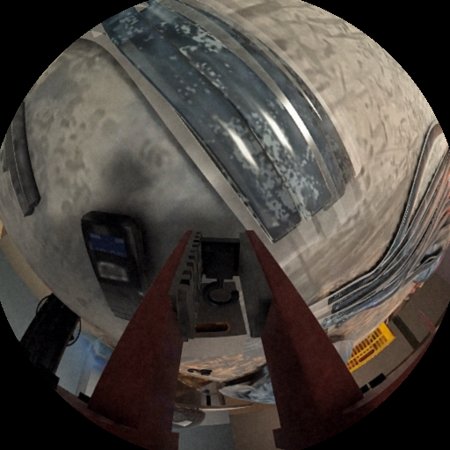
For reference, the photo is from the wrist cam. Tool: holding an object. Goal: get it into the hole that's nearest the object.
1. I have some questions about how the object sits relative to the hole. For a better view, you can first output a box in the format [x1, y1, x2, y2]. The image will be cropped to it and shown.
[120, 210, 280, 370]
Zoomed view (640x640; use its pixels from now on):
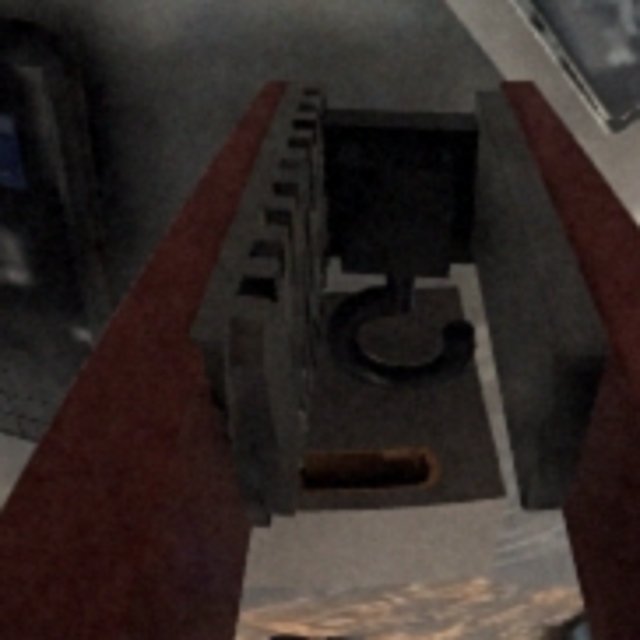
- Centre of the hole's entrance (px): (359, 470)
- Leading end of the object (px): (400, 389)
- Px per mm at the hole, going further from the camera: 5.2
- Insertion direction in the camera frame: [-0.01, 0.92, 0.40]
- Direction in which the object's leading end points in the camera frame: [-0.01, 0.93, 0.37]
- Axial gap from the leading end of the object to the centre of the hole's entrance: 16.5 mm
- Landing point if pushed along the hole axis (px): (401, 449)
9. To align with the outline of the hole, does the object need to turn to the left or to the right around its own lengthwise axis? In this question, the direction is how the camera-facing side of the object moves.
Right
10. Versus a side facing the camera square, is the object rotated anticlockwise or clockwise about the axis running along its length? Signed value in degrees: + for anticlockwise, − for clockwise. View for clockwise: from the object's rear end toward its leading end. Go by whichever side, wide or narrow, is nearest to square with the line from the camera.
-5.2
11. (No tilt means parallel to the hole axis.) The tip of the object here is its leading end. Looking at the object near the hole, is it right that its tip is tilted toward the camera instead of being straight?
Yes
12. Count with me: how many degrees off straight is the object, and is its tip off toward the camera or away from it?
1.7 degrees, toward the camera.
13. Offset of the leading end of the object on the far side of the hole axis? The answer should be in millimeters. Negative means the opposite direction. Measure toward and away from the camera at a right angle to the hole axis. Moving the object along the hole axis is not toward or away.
3.9
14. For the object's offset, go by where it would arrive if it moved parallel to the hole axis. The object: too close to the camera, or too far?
Too far
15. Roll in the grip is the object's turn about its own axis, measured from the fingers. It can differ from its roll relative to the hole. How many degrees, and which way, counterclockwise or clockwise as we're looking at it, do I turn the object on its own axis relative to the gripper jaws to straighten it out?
5.6 degrees counterclockwise
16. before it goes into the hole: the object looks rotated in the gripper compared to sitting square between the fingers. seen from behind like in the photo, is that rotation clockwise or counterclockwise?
clockwise
